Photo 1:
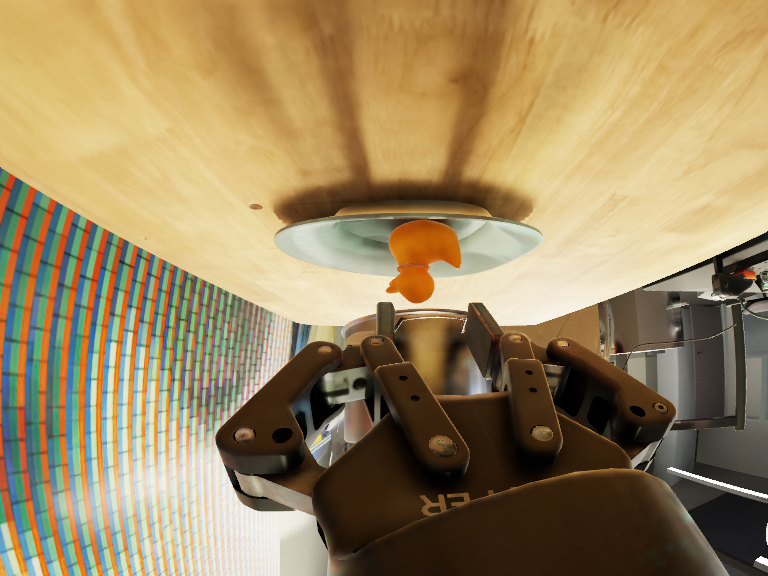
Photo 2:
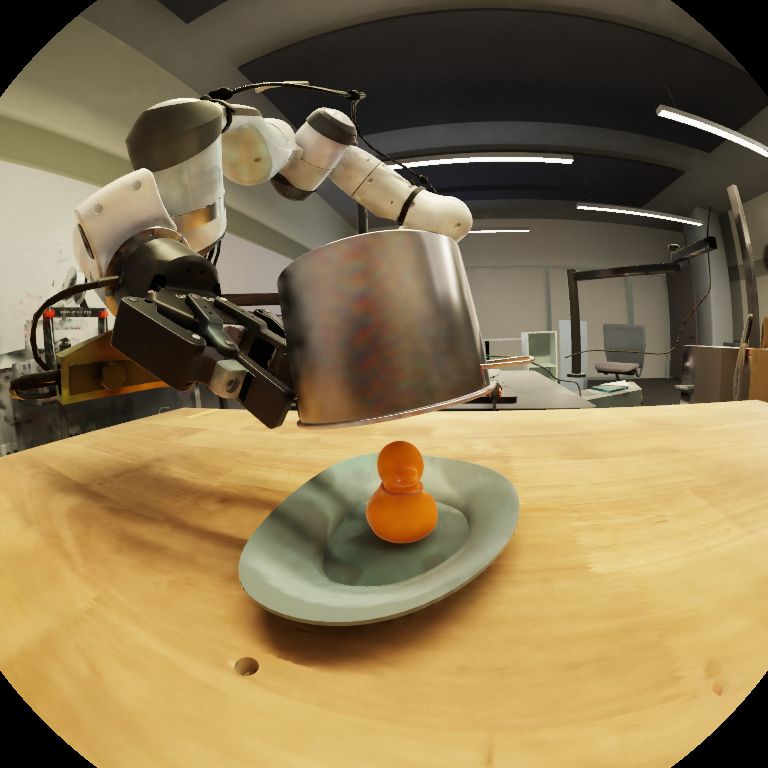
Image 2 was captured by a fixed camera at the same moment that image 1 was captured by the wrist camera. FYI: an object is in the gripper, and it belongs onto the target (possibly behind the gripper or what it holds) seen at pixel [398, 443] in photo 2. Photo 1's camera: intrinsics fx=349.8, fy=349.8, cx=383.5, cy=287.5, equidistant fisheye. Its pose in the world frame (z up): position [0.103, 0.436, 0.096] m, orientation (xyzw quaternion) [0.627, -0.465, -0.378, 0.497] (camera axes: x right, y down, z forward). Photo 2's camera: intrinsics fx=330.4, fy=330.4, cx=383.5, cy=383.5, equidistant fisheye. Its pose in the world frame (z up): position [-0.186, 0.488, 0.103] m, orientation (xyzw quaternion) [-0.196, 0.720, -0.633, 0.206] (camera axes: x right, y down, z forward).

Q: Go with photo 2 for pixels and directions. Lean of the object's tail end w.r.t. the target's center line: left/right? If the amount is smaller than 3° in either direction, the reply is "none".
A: Left

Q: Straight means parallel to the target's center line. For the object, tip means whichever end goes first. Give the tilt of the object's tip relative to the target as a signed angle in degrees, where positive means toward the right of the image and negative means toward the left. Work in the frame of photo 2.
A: +9°

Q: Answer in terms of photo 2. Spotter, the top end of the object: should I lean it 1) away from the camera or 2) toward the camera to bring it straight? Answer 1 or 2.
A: 2
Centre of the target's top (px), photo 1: x=417, y=301
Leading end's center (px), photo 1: x=416, y=332
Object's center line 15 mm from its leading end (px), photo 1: x=417, y=355
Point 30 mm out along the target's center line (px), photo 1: x=417, y=347
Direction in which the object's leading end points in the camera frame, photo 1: [-0.01, -0.92, 0.38]
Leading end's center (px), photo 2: x=396, y=404
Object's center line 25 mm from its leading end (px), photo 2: x=385, y=353
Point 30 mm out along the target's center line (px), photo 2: x=396, y=383
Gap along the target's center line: 19.9 mm
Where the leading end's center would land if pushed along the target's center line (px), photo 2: x=397, y=444
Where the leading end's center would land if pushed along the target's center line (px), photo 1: x=416, y=301
